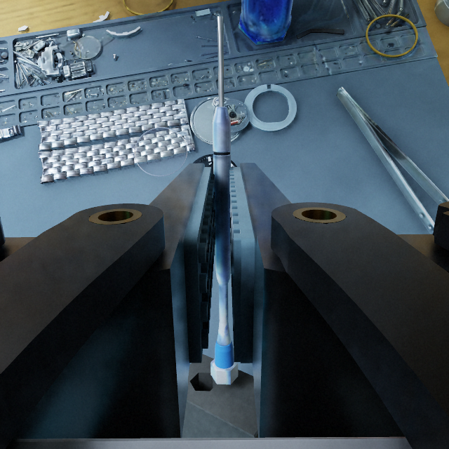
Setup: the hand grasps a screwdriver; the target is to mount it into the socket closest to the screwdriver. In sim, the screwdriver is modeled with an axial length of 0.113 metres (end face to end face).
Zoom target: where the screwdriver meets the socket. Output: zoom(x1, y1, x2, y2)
zoom(160, 289, 320, 449)
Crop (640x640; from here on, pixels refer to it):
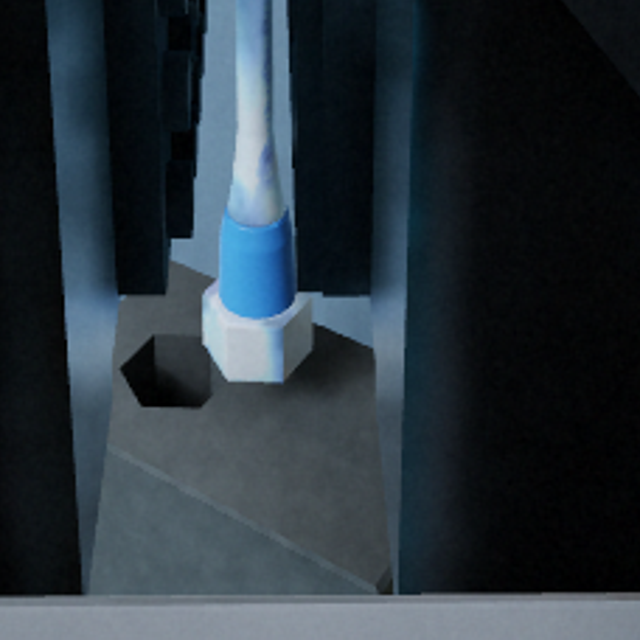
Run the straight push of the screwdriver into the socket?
Not yet. Move the screwdriver 0.74 cm to the left and 0.31 cm away from the viewer. Then slide it straight in.
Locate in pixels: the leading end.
(258,349)
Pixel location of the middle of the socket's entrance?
(176,370)
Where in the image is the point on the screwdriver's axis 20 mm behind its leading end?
(255,154)
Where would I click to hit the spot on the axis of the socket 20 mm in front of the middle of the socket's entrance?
(167,184)
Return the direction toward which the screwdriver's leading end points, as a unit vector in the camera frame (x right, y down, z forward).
[0.01, 0.95, 0.32]
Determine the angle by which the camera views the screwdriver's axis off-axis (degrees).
49
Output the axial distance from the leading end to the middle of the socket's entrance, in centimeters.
0.46
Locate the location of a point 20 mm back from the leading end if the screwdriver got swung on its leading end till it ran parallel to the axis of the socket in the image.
(252,156)
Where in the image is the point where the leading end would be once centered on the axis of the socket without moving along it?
(174,329)
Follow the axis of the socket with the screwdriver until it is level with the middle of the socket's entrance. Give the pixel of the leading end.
(259,391)
